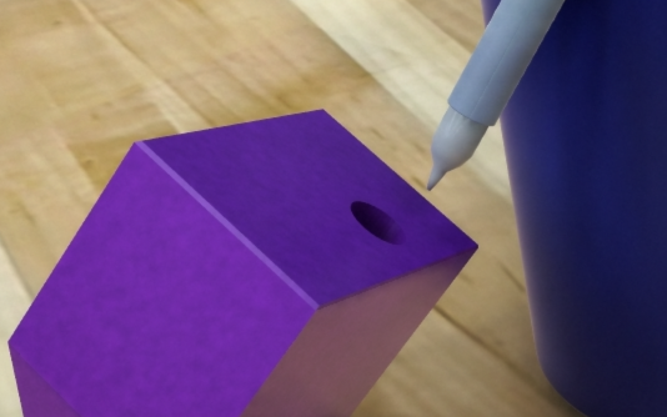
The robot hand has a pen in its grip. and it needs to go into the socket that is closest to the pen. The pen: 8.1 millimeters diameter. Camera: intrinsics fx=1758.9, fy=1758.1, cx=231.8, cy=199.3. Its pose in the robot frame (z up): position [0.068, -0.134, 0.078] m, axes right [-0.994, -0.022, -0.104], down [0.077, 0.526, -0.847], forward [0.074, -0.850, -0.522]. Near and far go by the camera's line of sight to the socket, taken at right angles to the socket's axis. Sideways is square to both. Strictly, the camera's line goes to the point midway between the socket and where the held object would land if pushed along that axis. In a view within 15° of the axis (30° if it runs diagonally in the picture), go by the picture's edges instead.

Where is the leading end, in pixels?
(428, 189)
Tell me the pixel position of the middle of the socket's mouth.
(378, 222)
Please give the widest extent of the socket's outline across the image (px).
66 px
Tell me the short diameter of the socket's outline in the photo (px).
25 px
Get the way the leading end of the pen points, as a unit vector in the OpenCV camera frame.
[-0.42, 0.83, 0.36]
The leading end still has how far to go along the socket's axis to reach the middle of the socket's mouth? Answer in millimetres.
7.0 mm
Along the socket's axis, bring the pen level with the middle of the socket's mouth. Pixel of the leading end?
(403, 224)
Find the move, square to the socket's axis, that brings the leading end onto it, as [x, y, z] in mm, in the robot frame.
[3.9, 4.1, 3.2]
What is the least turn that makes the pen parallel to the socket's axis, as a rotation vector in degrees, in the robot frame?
[-3, -6, -3]
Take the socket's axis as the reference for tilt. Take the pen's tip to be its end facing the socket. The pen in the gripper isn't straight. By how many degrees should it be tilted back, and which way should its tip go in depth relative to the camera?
2°, tip away from the camera
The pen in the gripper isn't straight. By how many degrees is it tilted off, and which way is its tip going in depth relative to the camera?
2°, tip toward the camera
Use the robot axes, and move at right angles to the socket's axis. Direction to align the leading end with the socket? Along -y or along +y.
+y
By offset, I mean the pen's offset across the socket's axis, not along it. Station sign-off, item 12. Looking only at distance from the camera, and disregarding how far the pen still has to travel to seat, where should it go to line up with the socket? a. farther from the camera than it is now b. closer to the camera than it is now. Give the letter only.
b
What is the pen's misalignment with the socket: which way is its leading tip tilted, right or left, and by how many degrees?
Right, 7 degrees
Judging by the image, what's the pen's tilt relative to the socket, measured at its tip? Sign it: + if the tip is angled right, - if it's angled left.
7°
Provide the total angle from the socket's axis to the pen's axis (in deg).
7°
